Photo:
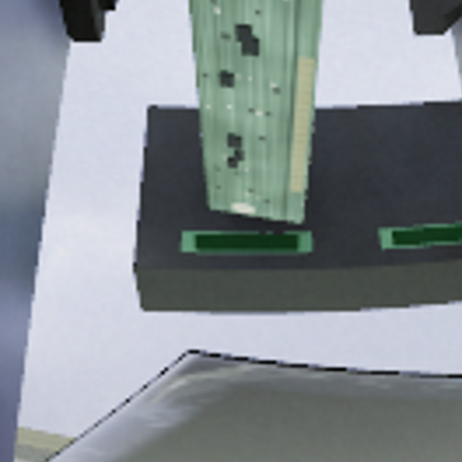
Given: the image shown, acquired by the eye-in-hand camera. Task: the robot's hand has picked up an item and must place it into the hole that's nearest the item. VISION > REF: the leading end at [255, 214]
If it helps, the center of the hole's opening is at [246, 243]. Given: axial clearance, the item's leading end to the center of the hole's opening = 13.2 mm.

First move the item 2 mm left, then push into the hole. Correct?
Not yet. Tilt the item's back end 7 degrees to the far side, pivoting on its leading end. Twist it 11 degrees counterclockwise, as seen from its back end. Then make that move, and slide it straight in.
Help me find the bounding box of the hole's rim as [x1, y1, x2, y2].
[193, 234, 300, 250]
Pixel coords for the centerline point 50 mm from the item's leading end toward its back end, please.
[255, 107]
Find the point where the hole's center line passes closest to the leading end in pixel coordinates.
[247, 215]
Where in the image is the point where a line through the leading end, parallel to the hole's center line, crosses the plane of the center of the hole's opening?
[254, 241]
